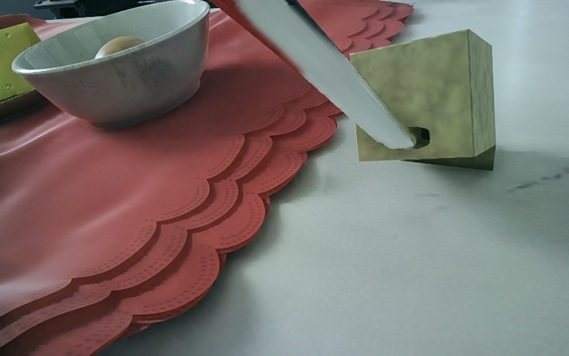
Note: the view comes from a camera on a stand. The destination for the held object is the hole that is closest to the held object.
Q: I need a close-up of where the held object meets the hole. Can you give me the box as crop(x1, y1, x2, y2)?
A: crop(370, 90, 490, 210)
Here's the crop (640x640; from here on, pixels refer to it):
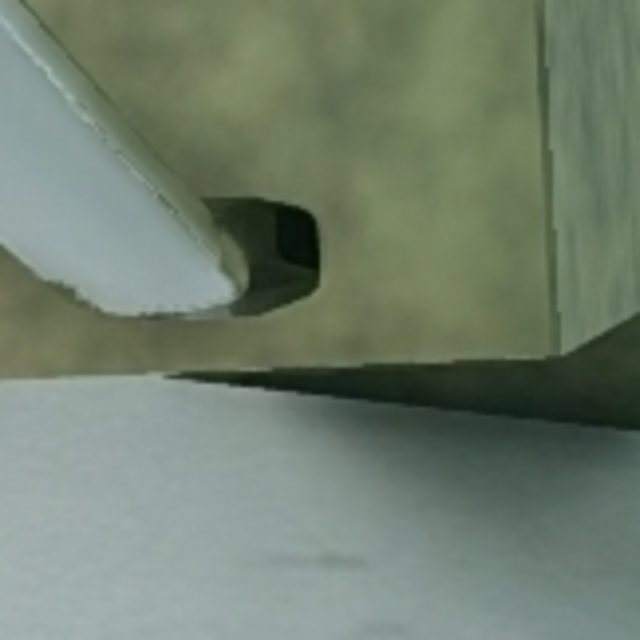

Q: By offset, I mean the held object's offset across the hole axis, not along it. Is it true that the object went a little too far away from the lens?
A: Yes

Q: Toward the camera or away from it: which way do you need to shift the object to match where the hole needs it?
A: Toward

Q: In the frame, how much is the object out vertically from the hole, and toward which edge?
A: 1.1 mm, toward the bottom edge

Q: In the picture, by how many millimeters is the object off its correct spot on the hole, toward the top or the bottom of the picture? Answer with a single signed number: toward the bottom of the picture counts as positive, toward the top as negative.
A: +1.1 mm

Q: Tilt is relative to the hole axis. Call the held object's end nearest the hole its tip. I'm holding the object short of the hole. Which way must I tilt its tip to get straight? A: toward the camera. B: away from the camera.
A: A

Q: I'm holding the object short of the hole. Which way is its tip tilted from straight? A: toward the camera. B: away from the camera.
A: B

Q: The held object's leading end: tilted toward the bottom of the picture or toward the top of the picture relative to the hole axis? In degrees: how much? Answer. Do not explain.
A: down, 17 degrees

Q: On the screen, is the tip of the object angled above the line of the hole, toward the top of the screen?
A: No
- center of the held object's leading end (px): (163, 287)
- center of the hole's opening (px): (202, 259)
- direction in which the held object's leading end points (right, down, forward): [0.49, 0.16, 0.86]
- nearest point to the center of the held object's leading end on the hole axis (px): (181, 264)
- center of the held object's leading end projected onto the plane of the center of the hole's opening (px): (184, 282)
